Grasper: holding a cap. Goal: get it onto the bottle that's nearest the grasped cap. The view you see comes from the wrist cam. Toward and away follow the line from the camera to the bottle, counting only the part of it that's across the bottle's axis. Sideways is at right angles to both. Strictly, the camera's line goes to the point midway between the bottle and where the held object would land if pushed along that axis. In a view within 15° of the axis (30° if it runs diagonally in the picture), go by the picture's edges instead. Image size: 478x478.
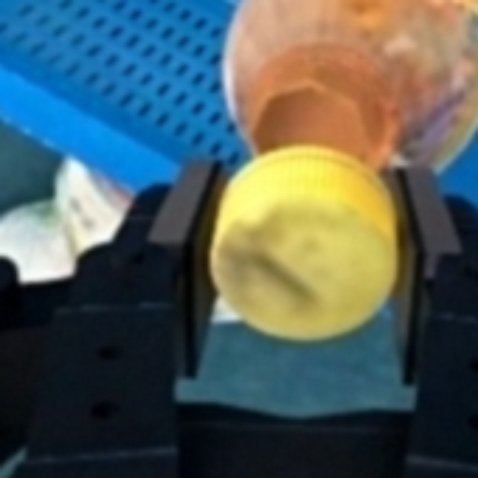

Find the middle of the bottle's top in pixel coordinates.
(306, 141)

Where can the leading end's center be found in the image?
(307, 224)

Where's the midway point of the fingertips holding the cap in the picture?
(306, 227)

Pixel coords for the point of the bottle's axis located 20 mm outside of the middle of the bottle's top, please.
(280, 183)

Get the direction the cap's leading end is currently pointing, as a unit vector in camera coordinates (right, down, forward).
[0.00, -0.52, 0.85]

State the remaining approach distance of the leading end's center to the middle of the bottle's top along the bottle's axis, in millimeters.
21.5 mm

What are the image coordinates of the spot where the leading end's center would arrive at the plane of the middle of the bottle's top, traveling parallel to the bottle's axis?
(332, 175)

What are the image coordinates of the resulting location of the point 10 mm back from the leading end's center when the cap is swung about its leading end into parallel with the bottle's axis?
(292, 251)

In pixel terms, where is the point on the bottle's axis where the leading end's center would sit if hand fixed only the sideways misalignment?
(277, 186)

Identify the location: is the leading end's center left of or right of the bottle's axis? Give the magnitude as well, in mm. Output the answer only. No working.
7.5 mm right

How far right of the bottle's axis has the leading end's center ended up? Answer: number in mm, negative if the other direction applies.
7.5

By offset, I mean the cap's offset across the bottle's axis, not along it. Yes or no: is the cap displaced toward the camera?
No

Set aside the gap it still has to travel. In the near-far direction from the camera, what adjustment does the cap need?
Move it nearer the camera.

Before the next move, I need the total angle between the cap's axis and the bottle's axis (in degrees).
14
